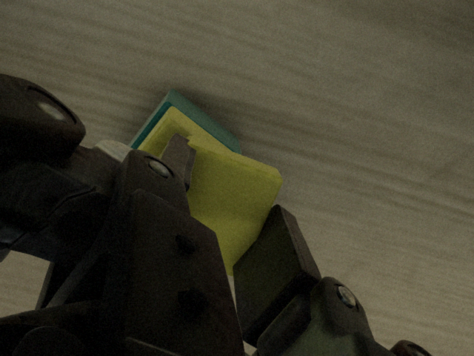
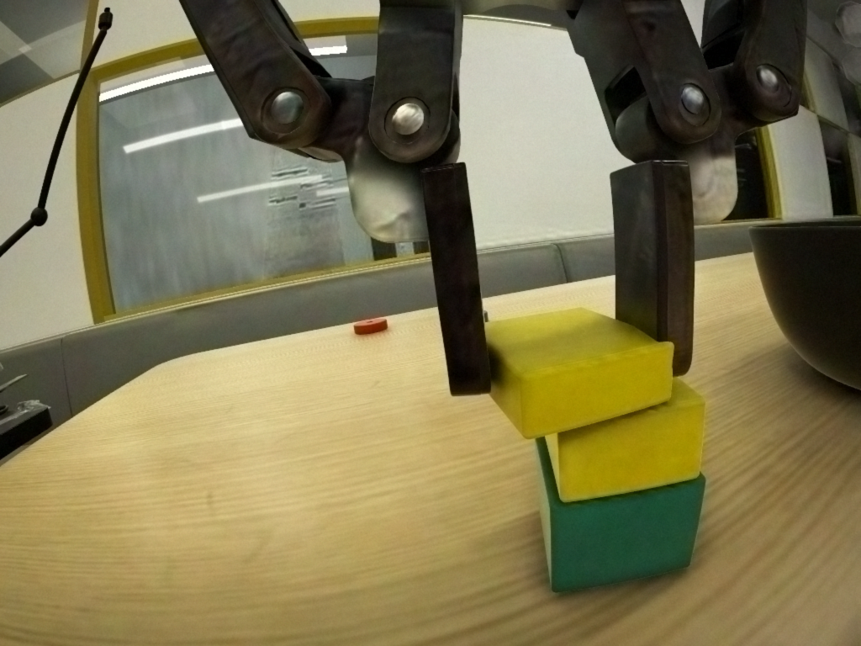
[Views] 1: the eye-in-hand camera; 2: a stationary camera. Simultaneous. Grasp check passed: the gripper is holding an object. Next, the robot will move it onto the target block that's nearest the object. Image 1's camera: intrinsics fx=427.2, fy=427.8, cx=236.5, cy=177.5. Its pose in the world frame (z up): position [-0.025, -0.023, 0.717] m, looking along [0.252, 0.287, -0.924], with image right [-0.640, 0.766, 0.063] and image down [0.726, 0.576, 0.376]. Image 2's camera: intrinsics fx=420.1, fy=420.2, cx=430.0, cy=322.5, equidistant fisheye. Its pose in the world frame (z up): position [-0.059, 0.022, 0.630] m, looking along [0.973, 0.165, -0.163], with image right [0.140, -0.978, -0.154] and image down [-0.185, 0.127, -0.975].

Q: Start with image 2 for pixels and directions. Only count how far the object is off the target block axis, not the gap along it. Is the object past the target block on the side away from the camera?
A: No
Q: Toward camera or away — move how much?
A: 7.1 mm away from the camera.
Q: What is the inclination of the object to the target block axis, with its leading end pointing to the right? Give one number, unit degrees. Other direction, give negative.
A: -3.2
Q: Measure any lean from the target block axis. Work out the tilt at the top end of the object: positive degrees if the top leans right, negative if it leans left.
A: +3.2°
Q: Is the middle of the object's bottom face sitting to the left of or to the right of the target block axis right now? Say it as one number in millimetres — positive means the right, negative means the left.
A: -10.1
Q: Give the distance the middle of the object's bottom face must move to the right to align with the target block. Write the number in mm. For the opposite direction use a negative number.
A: 10.1
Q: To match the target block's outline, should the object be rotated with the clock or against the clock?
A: with
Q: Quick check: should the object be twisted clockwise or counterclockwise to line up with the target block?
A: clockwise
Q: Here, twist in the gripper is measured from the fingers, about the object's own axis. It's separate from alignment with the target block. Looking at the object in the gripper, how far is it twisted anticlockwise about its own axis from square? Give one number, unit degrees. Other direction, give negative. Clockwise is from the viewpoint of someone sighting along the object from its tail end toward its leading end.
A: 15.0
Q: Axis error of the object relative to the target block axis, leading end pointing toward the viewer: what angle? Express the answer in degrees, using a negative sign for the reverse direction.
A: -2.8
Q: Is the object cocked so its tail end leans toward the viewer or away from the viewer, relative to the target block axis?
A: toward
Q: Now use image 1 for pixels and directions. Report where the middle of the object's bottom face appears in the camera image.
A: (213, 200)
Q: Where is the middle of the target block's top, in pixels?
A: (172, 188)
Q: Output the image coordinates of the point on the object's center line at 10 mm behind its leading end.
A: (214, 213)
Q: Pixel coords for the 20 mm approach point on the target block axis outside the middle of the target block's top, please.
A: (166, 220)
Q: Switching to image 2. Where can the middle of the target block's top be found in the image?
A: (612, 380)
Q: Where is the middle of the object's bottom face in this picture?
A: (561, 387)
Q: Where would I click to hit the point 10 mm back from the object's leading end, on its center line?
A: (560, 336)
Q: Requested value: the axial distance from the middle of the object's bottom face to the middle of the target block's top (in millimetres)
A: 1.9
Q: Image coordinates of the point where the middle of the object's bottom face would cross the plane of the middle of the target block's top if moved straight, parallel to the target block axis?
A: (562, 397)
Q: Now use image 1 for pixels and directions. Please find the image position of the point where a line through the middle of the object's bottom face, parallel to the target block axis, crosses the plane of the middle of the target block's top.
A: (213, 198)
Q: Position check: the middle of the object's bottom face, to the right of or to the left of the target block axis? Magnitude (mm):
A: 12.2 mm right
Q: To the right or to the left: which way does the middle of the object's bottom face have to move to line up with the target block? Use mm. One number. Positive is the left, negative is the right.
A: 12.2
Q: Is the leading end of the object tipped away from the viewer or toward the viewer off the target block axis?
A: away
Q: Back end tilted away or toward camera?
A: toward
